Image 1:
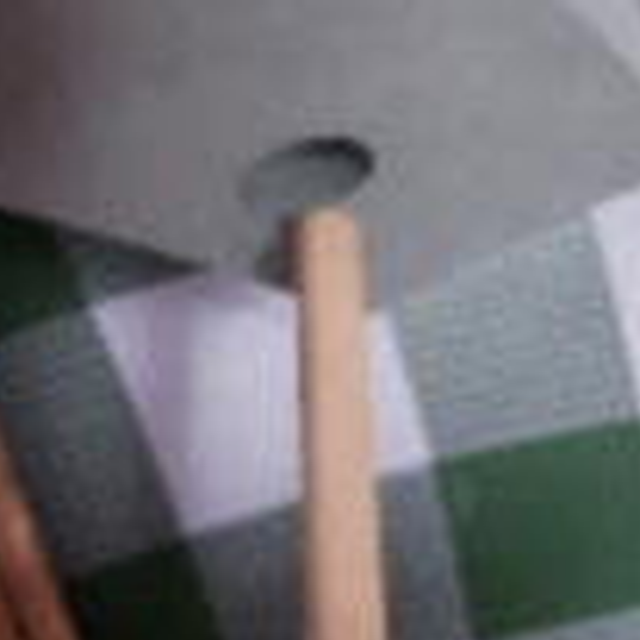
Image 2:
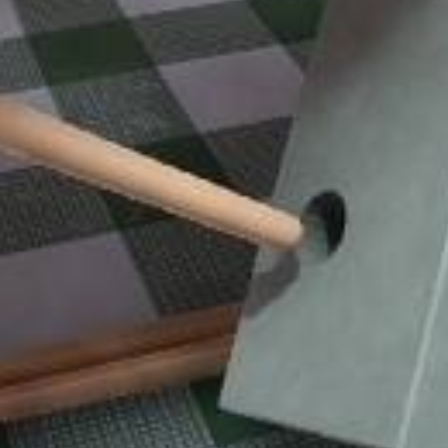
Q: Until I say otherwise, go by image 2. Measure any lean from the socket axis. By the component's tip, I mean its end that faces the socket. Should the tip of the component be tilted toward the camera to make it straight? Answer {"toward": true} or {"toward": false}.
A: {"toward": false}
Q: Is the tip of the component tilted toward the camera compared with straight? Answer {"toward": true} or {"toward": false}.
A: {"toward": true}
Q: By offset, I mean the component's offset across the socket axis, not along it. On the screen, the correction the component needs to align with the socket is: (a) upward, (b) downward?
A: (a) upward
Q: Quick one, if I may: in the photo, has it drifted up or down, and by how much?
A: Down, 2 mm
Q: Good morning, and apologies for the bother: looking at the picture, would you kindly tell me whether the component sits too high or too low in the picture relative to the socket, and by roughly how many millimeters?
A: Too low, by 2 mm
